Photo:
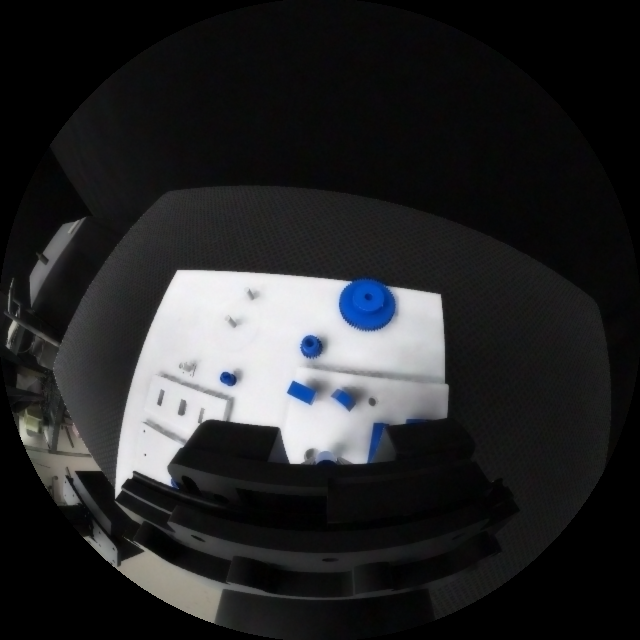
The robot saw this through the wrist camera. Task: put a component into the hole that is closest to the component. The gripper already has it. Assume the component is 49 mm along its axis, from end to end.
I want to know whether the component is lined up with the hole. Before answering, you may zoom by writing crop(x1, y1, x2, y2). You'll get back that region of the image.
crop(270, 410, 370, 510)
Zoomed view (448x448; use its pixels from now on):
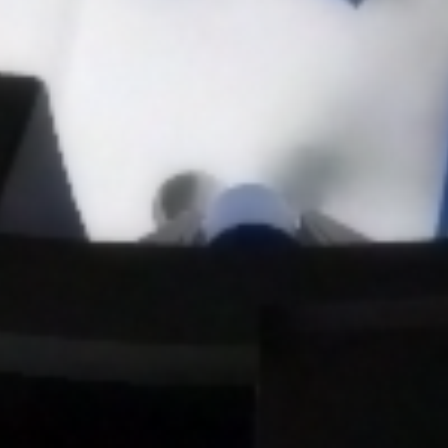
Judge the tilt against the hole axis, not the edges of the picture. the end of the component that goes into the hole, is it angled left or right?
left
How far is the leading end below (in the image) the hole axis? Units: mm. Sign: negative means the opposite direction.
0.2
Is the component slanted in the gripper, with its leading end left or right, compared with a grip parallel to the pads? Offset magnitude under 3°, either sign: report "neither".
neither
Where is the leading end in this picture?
(249, 223)
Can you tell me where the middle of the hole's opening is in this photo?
(195, 211)
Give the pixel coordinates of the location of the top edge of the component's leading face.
(249, 183)
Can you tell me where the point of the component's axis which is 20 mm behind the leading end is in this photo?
(250, 241)
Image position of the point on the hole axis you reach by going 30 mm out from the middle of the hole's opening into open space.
(177, 239)
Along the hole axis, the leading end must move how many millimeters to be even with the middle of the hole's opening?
Hard to tell when looking along the axis: roughly 0 to 16 mm. A look from the side would settle it.
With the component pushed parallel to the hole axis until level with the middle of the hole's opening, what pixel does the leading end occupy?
(252, 212)
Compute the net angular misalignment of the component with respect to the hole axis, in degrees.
4°
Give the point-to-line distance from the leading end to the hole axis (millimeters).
11.2 mm
